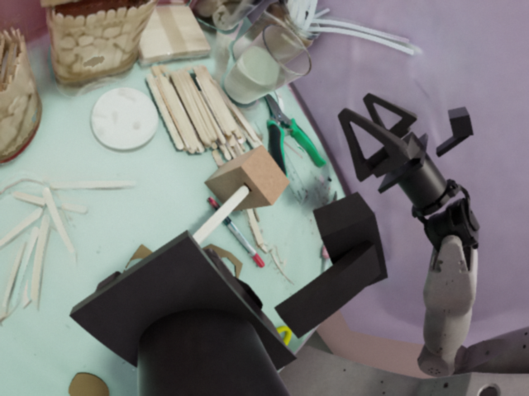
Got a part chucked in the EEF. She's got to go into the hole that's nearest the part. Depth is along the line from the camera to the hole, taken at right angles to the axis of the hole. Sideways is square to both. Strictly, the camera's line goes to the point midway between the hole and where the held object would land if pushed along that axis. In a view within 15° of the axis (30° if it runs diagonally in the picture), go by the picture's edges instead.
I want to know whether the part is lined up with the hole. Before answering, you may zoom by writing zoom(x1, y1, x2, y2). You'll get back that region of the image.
zoom(200, 130, 300, 230)
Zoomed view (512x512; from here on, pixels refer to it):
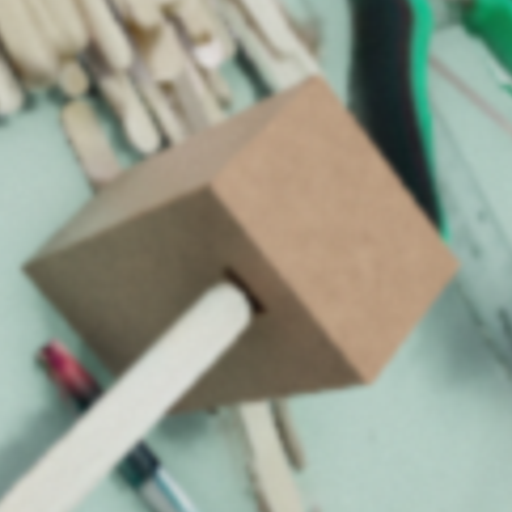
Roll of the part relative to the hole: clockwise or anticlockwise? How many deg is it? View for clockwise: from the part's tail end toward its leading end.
Unclear from this view: probably between 22° clockwise and 16° anticlockwise. A closer look or another angle would help.
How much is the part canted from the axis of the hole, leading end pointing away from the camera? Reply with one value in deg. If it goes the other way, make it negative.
+6
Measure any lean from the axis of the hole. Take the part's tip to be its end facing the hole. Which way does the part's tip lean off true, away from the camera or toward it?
Away
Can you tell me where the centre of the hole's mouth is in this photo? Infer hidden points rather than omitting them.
[244, 291]
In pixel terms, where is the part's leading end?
[240, 295]
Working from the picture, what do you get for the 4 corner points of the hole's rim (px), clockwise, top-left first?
[220, 270], [230, 266], [267, 311], [257, 314]
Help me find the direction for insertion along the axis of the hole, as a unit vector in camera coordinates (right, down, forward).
[0.53, -0.67, 0.52]
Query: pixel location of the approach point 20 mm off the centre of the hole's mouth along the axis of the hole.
[184, 358]
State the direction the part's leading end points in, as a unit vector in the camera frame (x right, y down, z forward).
[0.52, -0.60, 0.61]
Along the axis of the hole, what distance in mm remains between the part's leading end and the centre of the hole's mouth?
1.1 mm
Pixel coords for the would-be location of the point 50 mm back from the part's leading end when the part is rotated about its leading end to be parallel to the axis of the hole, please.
[83, 476]
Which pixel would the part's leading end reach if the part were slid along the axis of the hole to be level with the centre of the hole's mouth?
[243, 291]
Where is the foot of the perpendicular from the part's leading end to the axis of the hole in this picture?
[241, 294]
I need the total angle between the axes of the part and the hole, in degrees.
7°
